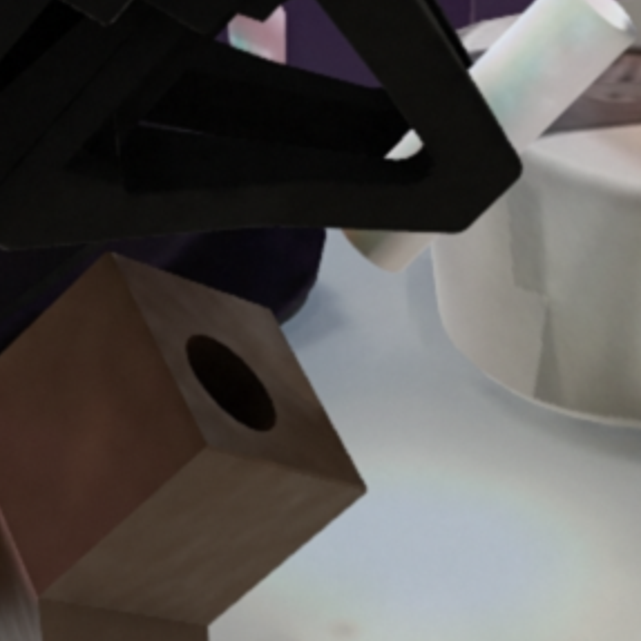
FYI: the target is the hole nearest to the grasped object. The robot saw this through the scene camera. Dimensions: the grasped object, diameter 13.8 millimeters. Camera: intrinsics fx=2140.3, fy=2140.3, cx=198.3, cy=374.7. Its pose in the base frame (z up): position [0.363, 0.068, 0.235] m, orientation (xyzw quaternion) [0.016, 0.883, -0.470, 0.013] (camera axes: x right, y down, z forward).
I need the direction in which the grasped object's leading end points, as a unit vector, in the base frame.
[0.64, -0.05, -0.76]

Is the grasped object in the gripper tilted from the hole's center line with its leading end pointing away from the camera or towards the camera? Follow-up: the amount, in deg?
Away, 4°

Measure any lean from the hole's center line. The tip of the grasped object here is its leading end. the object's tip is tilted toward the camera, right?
no

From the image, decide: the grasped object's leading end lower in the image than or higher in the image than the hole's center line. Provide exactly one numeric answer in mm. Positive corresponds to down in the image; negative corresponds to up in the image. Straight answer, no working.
-2

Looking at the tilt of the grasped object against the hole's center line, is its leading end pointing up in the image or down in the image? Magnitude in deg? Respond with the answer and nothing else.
Down, 3°

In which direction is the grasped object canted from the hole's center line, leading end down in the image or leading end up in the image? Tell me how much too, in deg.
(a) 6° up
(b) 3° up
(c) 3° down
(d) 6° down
c

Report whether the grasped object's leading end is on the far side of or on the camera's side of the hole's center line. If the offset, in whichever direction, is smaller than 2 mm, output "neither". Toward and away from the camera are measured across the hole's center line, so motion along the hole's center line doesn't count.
Far side

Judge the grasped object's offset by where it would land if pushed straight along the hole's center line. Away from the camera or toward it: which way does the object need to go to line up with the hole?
toward

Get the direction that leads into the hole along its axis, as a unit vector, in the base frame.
[0.70, 0.00, -0.71]

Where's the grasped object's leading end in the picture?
(369, 239)

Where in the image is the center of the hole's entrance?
(231, 382)

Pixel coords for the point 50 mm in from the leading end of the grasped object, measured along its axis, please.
(601, 3)

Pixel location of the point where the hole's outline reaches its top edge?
(189, 336)

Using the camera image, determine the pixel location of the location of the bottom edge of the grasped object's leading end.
(401, 272)

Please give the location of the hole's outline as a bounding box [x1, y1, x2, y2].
[186, 334, 275, 431]

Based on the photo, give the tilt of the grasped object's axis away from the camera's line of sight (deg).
68°

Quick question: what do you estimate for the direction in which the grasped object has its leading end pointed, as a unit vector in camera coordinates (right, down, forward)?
[-0.61, 0.63, 0.47]

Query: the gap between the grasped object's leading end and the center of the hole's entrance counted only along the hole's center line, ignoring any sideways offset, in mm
31 mm

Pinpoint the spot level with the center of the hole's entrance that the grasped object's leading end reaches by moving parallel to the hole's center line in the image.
(228, 367)

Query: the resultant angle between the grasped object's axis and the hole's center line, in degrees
5°
